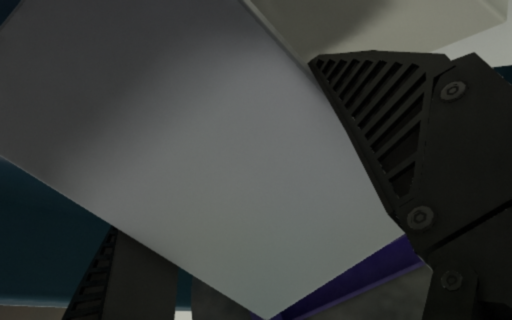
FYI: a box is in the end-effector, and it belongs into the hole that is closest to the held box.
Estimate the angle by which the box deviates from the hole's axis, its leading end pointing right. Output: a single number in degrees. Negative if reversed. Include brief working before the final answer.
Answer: Leading end at (340, 258)
50 mm back along its center line: (255, 189)
If it were straight, that would be at (299, 216)
The difference has a component of 49.2 px left
At about 2.95 px/mm, that's 49.2 / 2.95 = 16.7 mm
Its back end leans asin(16.7 / 50) = 20° that way, so its leading end points right
Answer: 20

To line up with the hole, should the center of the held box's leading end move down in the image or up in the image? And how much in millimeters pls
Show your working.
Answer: Leading end at (340, 258), hole at (349, 270)
Gap along the axis ≈ 18.0 mm
Pushed straight in, it lands at (350, 269)
Its miss has a component of 0.6 px up in the image
Scale that way ≈ 2.35 px/mm
Offset = 0.6 / 2.35 = 0.3 mm
Answer: Down, 0.3 mm

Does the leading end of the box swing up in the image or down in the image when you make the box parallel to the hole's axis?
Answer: Up
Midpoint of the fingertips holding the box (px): (233, 148)
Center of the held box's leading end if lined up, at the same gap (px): (339, 259)
